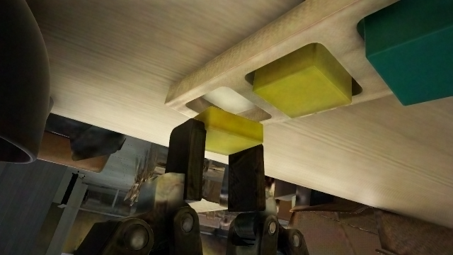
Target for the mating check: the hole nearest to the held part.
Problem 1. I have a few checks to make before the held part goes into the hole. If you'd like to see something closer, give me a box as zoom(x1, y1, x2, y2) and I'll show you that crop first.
zoom(110, 20, 290, 200)
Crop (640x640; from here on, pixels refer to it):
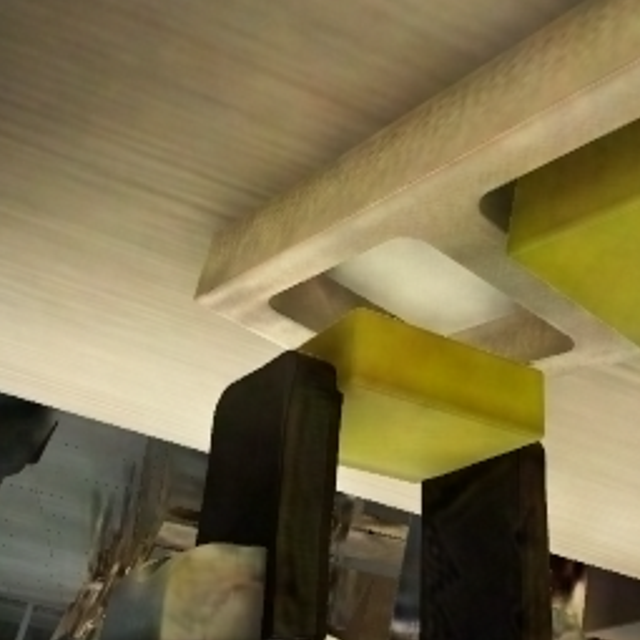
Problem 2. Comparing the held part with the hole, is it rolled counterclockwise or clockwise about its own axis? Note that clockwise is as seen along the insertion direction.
counterclockwise
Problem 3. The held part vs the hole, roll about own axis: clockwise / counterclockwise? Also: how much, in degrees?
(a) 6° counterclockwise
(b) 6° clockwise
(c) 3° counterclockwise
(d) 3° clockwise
a
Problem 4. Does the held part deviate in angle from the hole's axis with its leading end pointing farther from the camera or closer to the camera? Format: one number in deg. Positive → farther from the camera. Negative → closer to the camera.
0
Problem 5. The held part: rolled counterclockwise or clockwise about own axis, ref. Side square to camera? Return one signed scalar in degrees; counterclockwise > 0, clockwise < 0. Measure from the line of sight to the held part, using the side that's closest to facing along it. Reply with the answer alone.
-33
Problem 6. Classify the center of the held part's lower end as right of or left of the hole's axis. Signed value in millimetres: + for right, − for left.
-2.3
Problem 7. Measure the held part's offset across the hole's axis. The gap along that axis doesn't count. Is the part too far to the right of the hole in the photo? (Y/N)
N
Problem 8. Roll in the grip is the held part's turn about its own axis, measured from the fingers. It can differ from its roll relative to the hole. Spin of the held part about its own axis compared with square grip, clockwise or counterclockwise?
counterclockwise
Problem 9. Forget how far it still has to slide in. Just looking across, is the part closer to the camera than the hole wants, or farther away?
closer
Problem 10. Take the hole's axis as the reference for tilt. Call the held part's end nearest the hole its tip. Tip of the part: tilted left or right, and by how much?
Left by 8°
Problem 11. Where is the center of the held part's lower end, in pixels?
(393, 372)
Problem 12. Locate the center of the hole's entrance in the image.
(418, 324)
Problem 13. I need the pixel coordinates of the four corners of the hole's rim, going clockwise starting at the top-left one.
(258, 302), (407, 231), (585, 347), (426, 391)
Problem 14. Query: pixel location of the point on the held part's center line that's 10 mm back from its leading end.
(390, 436)
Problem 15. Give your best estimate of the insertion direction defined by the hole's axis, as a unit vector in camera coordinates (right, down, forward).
[0.18, -0.90, 0.39]
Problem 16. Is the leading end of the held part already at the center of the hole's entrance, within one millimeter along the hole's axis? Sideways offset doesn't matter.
no
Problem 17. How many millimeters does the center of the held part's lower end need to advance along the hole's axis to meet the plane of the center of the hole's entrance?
14.5 mm
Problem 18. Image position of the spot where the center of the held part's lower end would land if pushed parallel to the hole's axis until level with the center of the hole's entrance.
(411, 288)
